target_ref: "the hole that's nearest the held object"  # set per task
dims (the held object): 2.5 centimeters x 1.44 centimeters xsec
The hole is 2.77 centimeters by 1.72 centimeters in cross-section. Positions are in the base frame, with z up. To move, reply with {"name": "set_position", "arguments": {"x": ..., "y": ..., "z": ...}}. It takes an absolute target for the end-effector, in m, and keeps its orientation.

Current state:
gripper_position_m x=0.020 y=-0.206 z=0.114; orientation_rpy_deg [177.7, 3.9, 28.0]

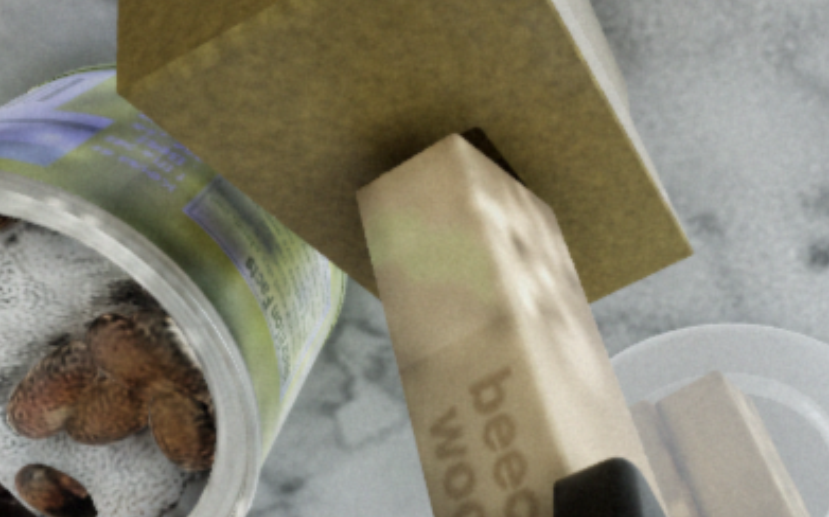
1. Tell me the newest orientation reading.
[177.7, 3.9, 28.0]
